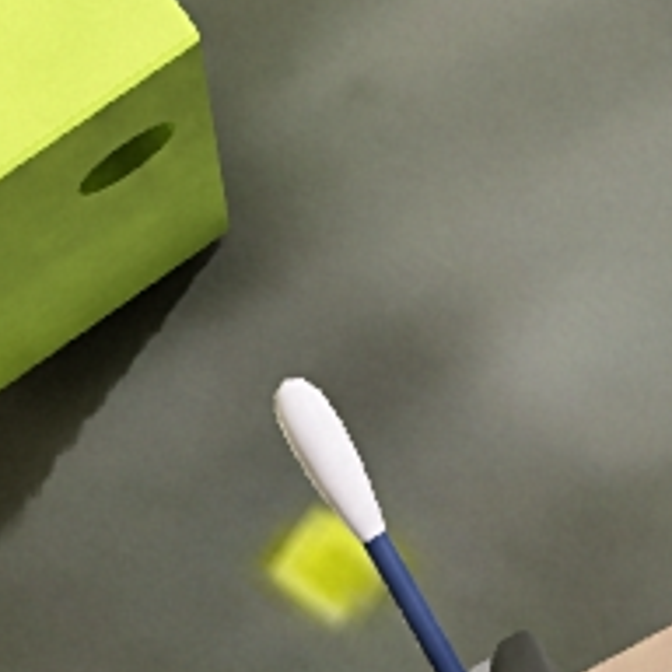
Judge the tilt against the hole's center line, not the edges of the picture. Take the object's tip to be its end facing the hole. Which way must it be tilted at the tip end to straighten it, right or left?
left
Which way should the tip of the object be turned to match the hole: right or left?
Left
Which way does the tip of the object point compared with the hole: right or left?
Right
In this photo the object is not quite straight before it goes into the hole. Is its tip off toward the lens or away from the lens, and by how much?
Toward the lens, 6°
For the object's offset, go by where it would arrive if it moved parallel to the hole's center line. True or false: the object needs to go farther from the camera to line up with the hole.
True
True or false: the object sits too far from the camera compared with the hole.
False
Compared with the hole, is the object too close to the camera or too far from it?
Too close
